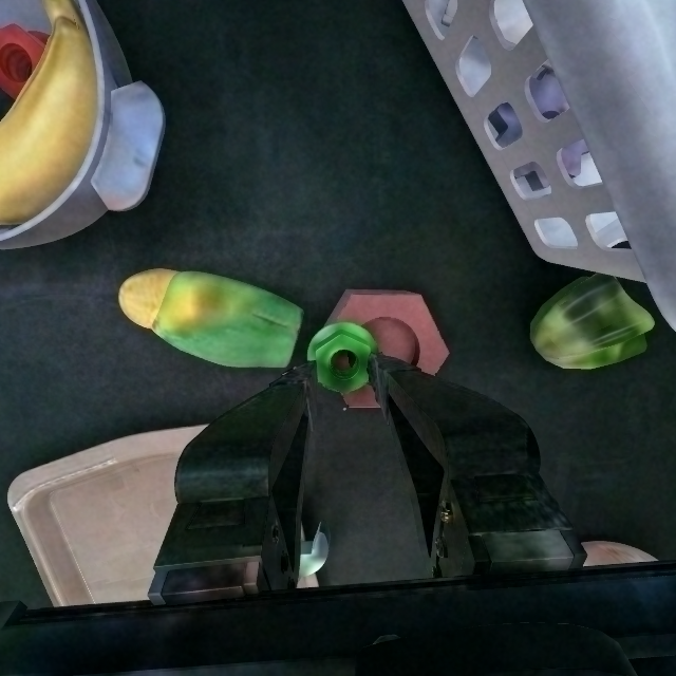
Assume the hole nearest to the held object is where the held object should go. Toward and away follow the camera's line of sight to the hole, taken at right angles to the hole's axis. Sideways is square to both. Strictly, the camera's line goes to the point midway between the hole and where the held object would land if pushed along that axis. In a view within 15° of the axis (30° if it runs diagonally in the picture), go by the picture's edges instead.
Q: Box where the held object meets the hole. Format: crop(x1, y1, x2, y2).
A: crop(190, 180, 480, 470)
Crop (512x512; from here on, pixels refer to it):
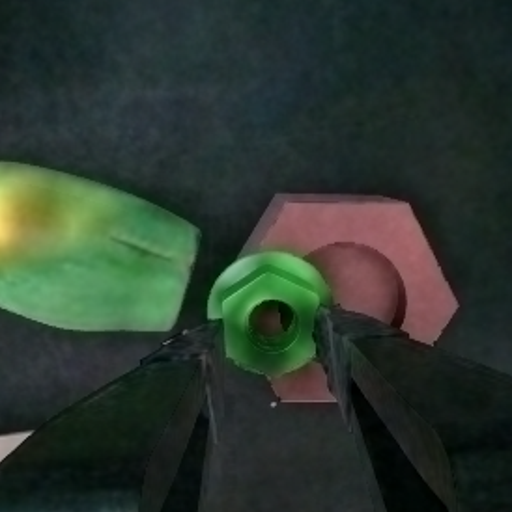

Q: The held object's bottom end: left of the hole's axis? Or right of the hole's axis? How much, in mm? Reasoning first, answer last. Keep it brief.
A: Leading end at (270, 313), hole at (343, 305)
Gap along the axis ≈ 1.1 mm
Pushed straight in, it lands at (270, 312)
Its miss has a component of 66.9 px left
Scale that way ≈ 3.79 px/mm
Offset = 66.9 / 3.79 = 17.7 mm
Final answer: left, 17.7 mm

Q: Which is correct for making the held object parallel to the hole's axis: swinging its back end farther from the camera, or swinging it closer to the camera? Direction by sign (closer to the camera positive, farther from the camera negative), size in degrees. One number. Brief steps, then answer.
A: If it were straight, the held object would be seen about 16° from end-on
It's seen about 13° from end-on
Its back end leans 16 - 13 = 3° closer to the camera, so its leading end points farther from the camera
Final answer: -3
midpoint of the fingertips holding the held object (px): (265, 321)
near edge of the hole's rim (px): (313, 250)
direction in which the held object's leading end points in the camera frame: [-0.01, -0.17, 0.98]
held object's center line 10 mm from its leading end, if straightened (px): (273, 323)
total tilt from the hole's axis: 4°
